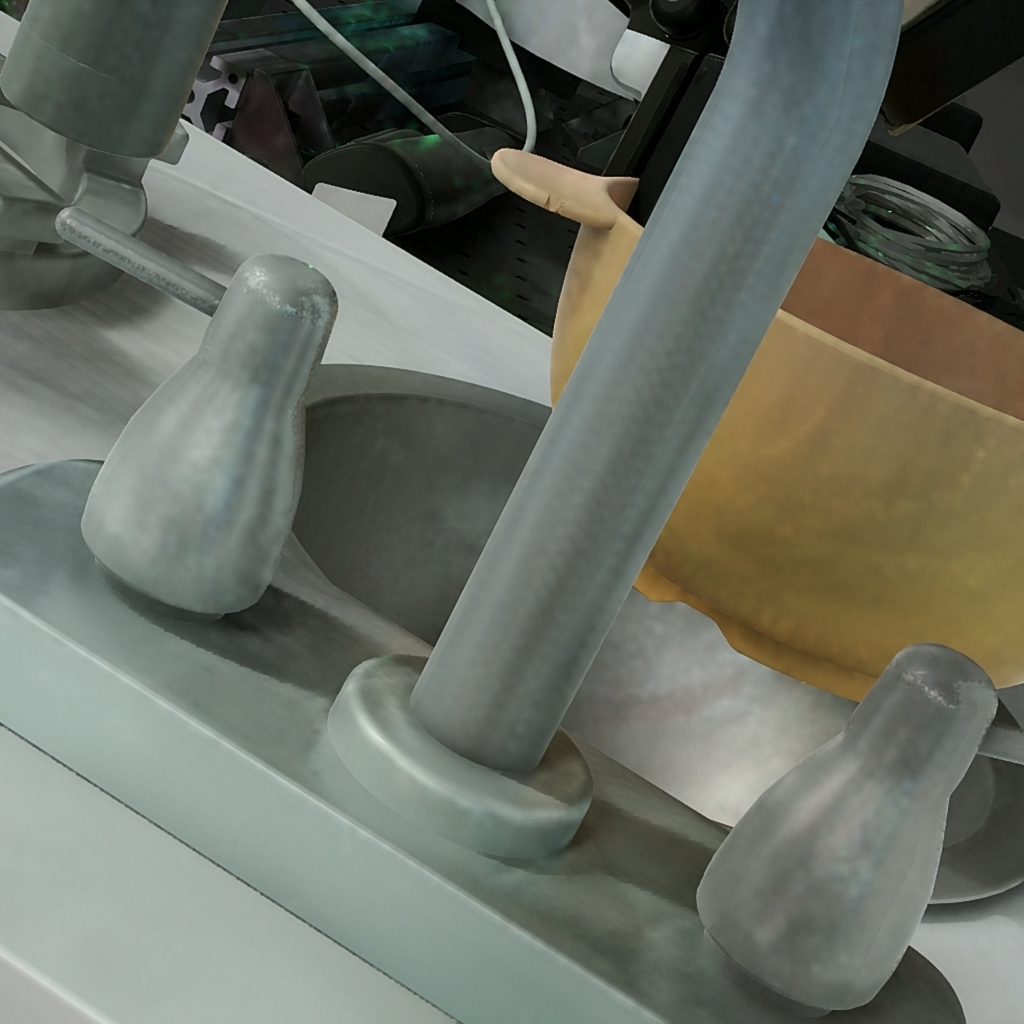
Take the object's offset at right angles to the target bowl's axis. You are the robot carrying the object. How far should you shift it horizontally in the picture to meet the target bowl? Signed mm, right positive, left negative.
-21.2 mm
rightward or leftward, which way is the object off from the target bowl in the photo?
rightward
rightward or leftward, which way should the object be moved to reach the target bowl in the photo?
leftward
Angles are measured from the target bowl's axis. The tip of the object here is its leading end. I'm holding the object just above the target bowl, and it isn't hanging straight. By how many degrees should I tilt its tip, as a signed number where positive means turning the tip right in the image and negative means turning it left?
-3°
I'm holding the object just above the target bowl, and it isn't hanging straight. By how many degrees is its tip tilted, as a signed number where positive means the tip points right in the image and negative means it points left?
3°
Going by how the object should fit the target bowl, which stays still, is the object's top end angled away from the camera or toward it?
The top end is angled 6 degrees away from the camera.
